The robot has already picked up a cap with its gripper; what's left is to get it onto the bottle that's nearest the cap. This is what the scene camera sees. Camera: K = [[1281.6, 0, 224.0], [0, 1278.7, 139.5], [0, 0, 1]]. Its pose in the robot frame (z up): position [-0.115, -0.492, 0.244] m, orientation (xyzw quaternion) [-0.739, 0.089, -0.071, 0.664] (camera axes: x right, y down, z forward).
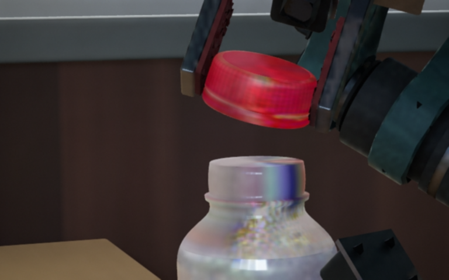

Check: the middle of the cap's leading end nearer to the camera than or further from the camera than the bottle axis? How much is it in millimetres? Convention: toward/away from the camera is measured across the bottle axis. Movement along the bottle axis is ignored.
Can't tell exactly from this view: somewhere between 16.0 mm nearer and 3.0 mm nearer. I'd look again from closer, or from another side.
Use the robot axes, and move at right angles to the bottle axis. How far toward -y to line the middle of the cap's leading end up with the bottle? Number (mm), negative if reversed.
-4.9
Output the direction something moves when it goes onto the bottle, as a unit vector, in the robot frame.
[0.00, 0.00, -1.00]
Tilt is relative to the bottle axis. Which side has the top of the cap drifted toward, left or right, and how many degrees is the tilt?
Right, 14°
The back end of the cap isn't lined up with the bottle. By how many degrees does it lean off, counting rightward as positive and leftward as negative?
+14°
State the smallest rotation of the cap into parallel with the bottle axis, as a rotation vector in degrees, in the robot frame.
[-14, -11, 0]
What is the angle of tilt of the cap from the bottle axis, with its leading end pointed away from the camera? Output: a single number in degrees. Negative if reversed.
11
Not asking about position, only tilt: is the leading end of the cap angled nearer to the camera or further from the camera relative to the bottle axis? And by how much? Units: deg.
Further, 11 deg
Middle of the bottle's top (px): (256, 161)
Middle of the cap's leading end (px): (255, 109)
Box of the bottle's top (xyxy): [208, 156, 304, 168]
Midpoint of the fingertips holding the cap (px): (255, 100)
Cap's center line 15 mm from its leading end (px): (265, 71)
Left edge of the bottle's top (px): (208, 162)
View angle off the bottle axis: 83 deg
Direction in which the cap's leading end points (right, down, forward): [-0.22, 0.93, 0.29]
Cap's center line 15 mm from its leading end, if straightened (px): (255, 69)
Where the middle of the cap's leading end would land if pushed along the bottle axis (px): (256, 163)
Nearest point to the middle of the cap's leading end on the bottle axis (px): (255, 108)
